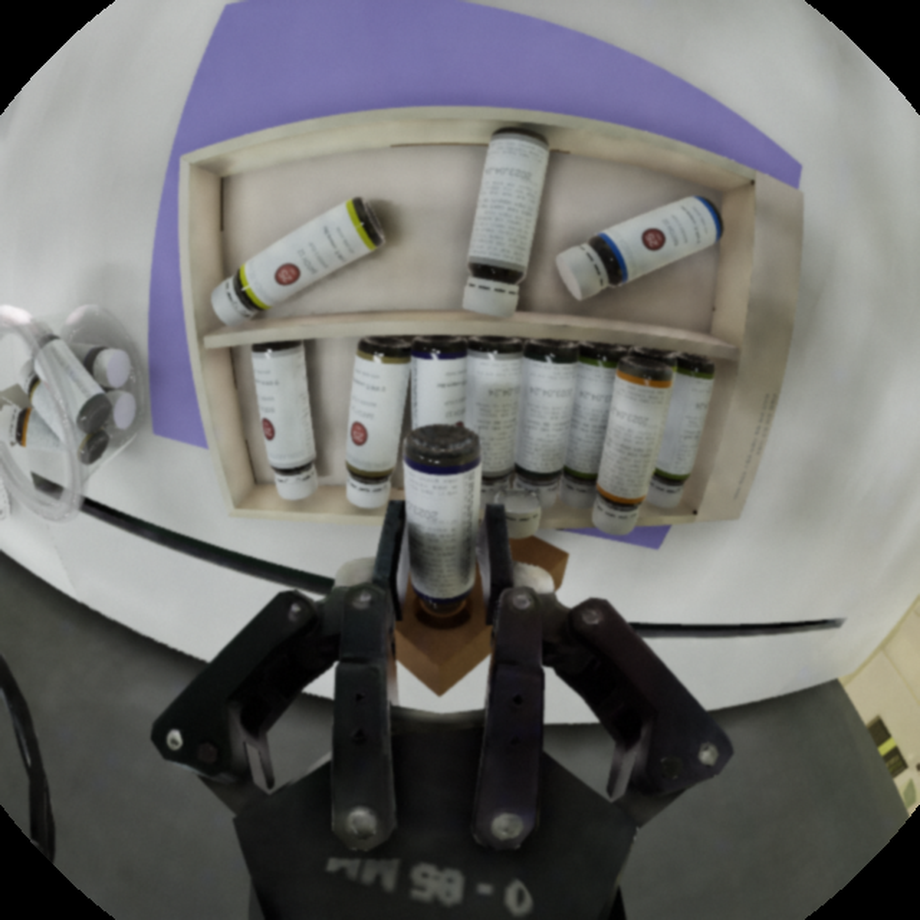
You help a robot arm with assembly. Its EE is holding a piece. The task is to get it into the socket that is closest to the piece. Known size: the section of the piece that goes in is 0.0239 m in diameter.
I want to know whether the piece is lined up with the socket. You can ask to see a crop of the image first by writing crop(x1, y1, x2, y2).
crop(310, 380, 630, 700)
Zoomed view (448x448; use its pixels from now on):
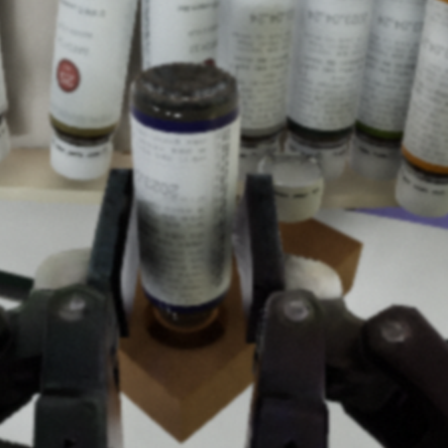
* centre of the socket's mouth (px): [186, 317]
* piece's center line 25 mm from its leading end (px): [185, 242]
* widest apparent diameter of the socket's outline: 86 px
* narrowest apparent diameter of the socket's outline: 62 px
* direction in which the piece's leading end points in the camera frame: [-0.02, 0.89, 0.46]
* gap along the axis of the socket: 4.6 mm
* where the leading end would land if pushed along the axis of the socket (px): [185, 318]
